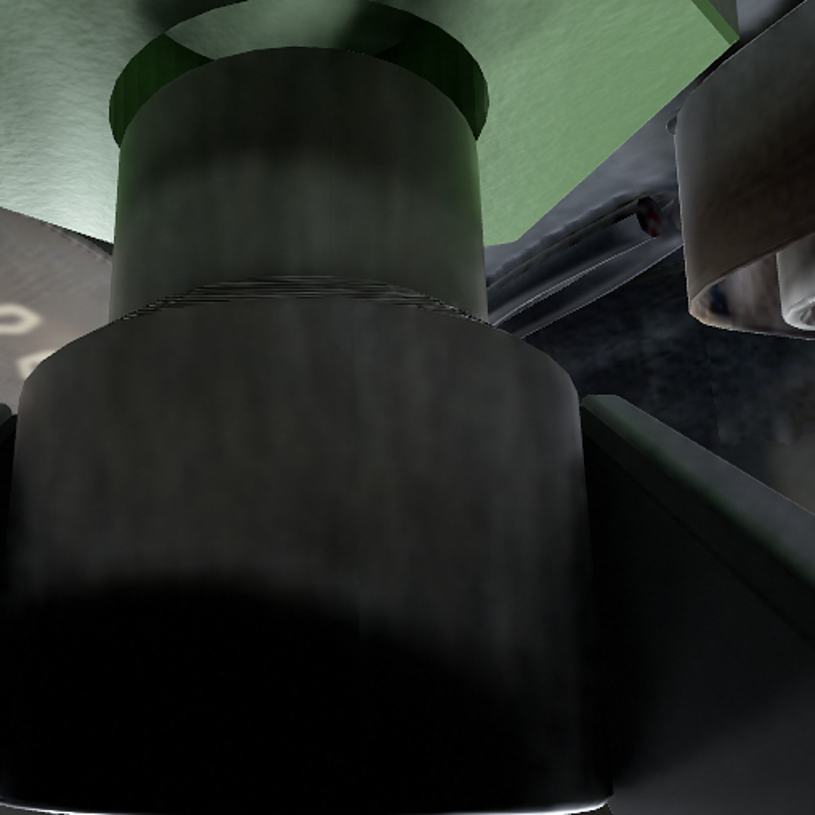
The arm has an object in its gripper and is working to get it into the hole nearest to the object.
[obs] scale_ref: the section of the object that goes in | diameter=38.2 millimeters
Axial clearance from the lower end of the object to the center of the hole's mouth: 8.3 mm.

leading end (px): [297, 178]
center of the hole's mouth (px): [298, 130]
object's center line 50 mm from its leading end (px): [296, 639]
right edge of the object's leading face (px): [475, 175]
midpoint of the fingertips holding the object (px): [296, 532]
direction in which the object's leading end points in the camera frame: [0.01, -0.97, 0.26]
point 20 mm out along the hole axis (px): [302, 296]
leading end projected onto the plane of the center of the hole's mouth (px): [295, 106]
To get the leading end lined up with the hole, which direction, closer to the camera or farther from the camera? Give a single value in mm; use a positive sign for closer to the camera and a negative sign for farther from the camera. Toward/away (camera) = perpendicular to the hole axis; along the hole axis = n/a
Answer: -5
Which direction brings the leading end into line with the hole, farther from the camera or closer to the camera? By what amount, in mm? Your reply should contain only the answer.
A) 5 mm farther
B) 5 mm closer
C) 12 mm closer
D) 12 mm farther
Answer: A
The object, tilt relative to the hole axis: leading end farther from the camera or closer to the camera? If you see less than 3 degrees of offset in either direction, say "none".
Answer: farther
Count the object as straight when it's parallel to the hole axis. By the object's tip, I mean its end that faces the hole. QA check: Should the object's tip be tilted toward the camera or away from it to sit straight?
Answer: The tip should be tilted 7.8° toward the camera.
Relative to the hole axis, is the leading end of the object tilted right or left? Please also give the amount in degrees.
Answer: right, 1.4 degrees
